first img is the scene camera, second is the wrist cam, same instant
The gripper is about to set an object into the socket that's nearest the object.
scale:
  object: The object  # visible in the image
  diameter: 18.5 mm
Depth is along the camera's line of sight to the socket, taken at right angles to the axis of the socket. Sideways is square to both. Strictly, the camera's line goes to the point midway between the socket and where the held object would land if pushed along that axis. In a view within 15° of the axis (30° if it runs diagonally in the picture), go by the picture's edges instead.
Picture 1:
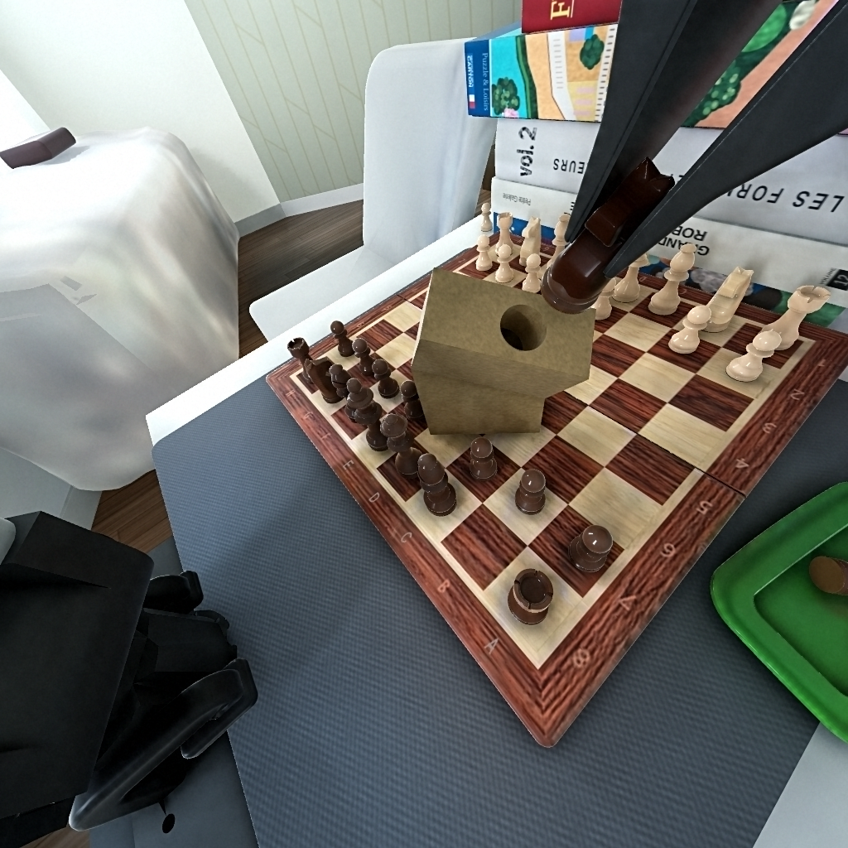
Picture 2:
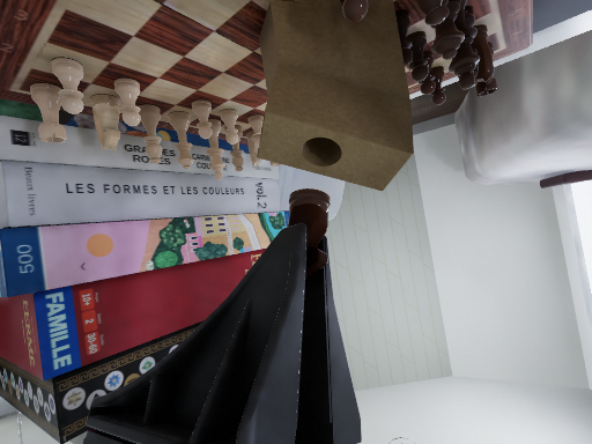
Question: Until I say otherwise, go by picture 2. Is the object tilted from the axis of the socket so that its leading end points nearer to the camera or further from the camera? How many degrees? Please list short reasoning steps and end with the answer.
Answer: Leading end at (309, 198)
20 mm back along its center line: (307, 240)
If it were straight, that would be at (303, 237)
The difference has a component of 2.9 px further from the camera
At about 1.11 px/mm, that's 2.9 / 1.11 = 2.6 mm
Its rear end leans asin(2.6 / 20) = 7° that way, so its leading end points nearer to the camera
Answer: Nearer, 7°
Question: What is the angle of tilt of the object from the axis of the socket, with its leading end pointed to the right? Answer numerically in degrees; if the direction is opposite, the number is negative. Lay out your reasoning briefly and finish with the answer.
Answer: Leading end at (309, 198)
20 mm back along its center line: (307, 240)
If it were straight, that would be at (303, 237)
The difference has a component of 3.9 px to the right
At about 2.39 px/mm, that's 3.9 / 2.39 = 1.6 mm
Its rear end leans asin(1.6 / 20) = 5° that way, so its leading end points to the left
Answer: -5
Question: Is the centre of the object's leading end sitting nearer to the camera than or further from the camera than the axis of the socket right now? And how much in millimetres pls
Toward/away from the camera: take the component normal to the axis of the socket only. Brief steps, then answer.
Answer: Picture 2: leading end at (309, 198), socket at (321, 152)
Picture 1: leading end at (567, 289), socket at (523, 327)
Let g be the gap along the axis, d the offset away from picture 2's camera, and s the offset to the right in picture 2
s ≈ -2.2 mm
In picture 2 it looks 20.6 mm out along the axis: 0.72 g + 0.69 d + 0.01 s = 20.6
In picture 1 it looks 1.5 mm across the axis (down is positive): -0.7 d - 0.71 s = 1.5
Solving: g = 28.6 mm, d = 0.1 mm
Answer: Further, 0.1 mm
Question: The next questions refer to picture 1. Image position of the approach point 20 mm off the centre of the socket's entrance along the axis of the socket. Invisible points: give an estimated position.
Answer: (548, 302)
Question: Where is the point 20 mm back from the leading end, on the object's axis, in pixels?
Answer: (603, 240)
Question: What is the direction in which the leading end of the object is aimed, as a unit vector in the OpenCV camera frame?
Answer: [-0.05, 0.27, 0.96]
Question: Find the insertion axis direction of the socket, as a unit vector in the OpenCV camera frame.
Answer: [-0.14, 0.14, 0.98]
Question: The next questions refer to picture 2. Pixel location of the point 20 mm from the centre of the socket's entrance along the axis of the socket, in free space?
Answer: (316, 184)
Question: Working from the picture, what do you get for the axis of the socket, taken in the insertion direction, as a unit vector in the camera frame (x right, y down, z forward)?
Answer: [0.15, -0.85, 0.51]
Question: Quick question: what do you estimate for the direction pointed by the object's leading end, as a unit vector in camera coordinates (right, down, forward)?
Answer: [0.07, -0.92, 0.40]
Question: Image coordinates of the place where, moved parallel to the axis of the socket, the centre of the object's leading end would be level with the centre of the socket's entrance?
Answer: (317, 152)
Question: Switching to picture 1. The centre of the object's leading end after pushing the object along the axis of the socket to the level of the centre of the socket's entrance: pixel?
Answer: (528, 327)
